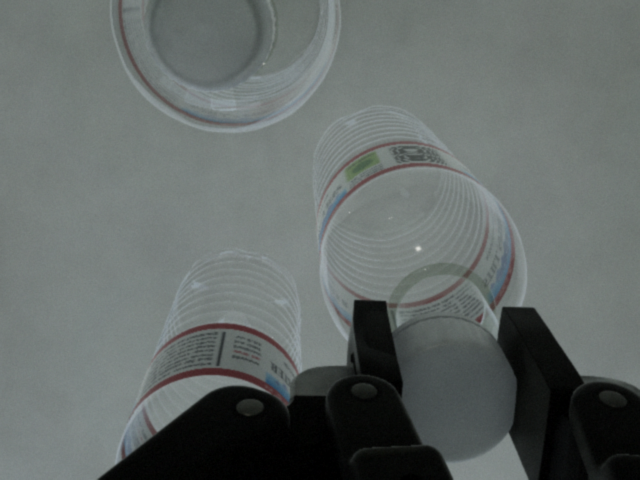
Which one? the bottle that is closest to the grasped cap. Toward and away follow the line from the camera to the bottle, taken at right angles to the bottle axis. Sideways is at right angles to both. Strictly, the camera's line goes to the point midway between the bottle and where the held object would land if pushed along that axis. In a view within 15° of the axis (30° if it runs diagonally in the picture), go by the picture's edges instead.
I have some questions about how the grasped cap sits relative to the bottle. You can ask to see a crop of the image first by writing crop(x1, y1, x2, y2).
crop(310, 150, 640, 480)
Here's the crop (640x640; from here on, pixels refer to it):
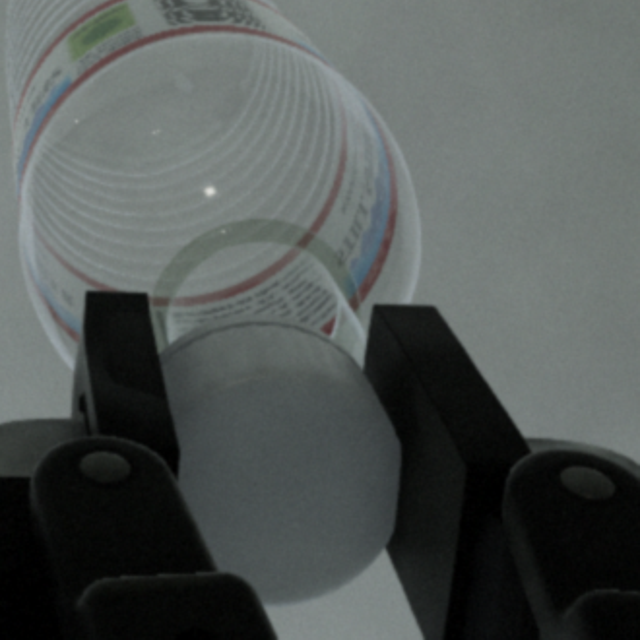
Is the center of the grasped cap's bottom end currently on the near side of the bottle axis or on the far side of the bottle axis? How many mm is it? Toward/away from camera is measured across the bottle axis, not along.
Near side, 8.1 mm
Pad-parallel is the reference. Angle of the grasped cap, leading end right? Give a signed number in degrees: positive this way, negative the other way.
-0.5
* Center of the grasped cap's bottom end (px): (250, 432)
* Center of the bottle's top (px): (255, 322)
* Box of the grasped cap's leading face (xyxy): [124, 314, 377, 544]
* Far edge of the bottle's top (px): (291, 410)
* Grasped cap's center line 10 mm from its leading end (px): (266, 473)
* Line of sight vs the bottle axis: 26.4°
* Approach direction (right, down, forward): [-0.04, -0.32, 0.95]
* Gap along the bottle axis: 41.3 mm
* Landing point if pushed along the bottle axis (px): (195, 288)
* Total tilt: 3.2°
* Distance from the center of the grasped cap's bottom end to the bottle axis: 9.9 mm
